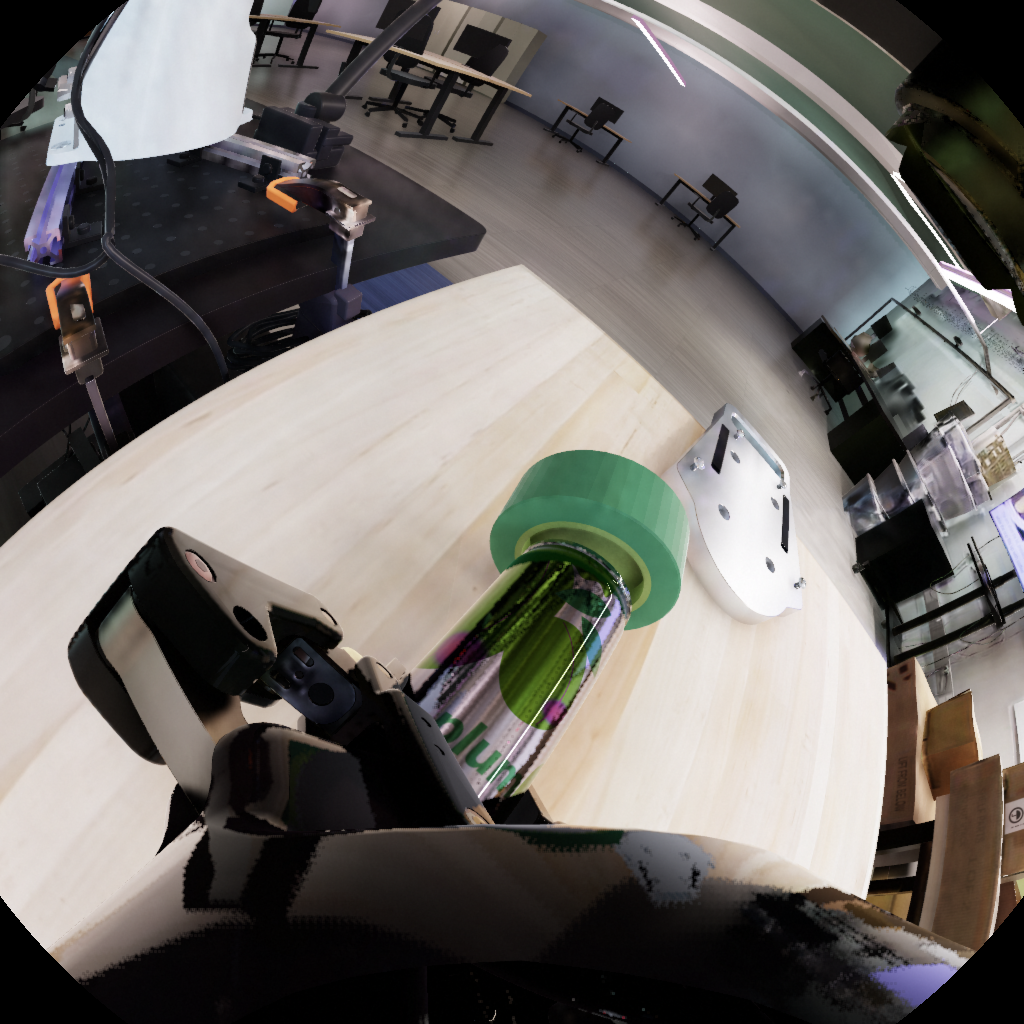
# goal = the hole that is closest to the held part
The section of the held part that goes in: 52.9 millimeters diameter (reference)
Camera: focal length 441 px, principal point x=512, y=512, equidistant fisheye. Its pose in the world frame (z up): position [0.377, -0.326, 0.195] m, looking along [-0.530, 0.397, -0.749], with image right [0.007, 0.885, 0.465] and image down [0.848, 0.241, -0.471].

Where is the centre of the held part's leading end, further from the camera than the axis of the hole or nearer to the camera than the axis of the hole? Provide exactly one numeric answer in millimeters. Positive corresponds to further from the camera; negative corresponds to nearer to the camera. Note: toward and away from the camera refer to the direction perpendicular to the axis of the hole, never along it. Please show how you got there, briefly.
Leading end at x=573, y=589, hole at x=580, y=574
Gap along the axis ≈ 8.7 mm
Pushed straight in, it lands at x=579, y=574
Its miss has a component of 0.1 px further from the camera
Scale that way ≈ 1.43 px/mm
Offset = 0.1 / 1.43 = 0.1 mm
Answer: 0.1
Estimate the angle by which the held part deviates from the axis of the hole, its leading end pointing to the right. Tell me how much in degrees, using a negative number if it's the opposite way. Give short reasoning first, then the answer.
Leading end at x=573, y=589
50 mm back along its center line: x=507, y=680
If it were straight, that would be at x=529, y=696
The difference has a component of 26.7 px to the left
At about 2.86 px/mm, that's 26.7 / 2.86 = 9.3 mm
Its rear end leans asin(9.3 / 50) = 11° that way, so its leading end points to the right
Answer: 11
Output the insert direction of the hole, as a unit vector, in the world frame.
[-0.90, 0.44, 0.00]
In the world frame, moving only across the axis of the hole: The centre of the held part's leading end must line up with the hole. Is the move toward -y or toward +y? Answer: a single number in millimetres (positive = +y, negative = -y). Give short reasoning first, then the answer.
Move to the right ≈ 0.4 mm, along [0.40, 0.82, 0.41]
Move further from the camera ≈ -0.1 mm, along [0.18, 0.37, -0.91]
y: 0.4 × 0.82 + -0.1 × 0.37 = 0.3 mm
Answer: 0.3
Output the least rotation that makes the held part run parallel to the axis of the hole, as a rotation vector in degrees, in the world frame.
[0, 0, 12]
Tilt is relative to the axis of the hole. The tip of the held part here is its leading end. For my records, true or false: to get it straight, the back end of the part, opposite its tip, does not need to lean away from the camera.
False
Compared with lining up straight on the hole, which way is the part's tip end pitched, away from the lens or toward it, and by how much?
Away from the lens, 5°
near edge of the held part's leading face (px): x=590, y=548
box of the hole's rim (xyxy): [521, 527, 643, 613]
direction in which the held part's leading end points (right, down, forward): [0.54, -0.52, 0.67]
